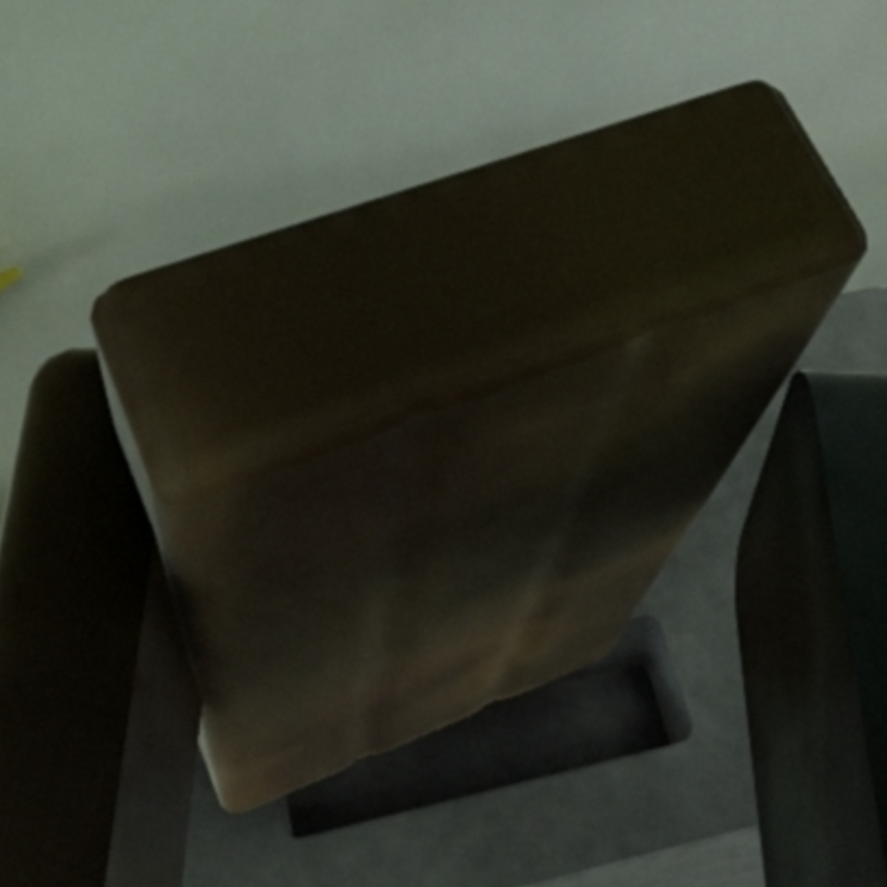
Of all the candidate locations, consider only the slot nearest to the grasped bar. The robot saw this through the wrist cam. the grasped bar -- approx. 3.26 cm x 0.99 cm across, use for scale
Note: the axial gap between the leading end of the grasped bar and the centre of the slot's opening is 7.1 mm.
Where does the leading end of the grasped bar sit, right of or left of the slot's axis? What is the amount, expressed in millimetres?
5.7 mm left
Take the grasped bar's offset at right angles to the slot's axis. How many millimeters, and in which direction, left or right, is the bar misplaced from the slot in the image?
5.7 mm, left
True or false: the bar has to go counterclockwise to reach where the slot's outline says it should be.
False.
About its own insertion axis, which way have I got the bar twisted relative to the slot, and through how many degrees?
Counterclockwise, through 11 degrees.
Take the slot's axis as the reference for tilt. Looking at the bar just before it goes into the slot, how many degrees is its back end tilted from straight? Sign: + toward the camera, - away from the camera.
+6°
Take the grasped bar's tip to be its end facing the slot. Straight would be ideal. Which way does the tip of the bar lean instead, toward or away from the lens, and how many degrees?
Away from the lens, 6°
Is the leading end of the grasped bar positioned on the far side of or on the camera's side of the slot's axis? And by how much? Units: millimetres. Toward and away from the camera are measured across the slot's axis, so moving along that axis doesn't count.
1.9 mm to the far side
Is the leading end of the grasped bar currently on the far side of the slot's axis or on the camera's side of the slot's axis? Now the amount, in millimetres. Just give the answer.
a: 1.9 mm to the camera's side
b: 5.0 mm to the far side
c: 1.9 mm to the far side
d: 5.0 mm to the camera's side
c
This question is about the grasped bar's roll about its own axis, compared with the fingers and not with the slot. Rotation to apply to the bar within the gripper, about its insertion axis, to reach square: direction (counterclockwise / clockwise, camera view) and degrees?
clockwise, 24°
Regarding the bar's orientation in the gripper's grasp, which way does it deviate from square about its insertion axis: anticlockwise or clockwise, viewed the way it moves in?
Anticlockwise
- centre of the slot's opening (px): (478, 722)
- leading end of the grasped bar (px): (403, 677)
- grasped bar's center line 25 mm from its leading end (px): (426, 578)
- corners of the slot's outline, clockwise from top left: (261, 705), (657, 612), (696, 738), (284, 842)
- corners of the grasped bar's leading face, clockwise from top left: (182, 699), (562, 546), (614, 655), (226, 822)
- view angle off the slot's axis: 18 degrees
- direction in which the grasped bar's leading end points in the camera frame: [-0.13, 0.46, 0.88]
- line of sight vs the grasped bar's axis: 15 degrees
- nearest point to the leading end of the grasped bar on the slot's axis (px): (478, 692)
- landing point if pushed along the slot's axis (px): (407, 706)
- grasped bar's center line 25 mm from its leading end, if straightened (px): (385, 544)
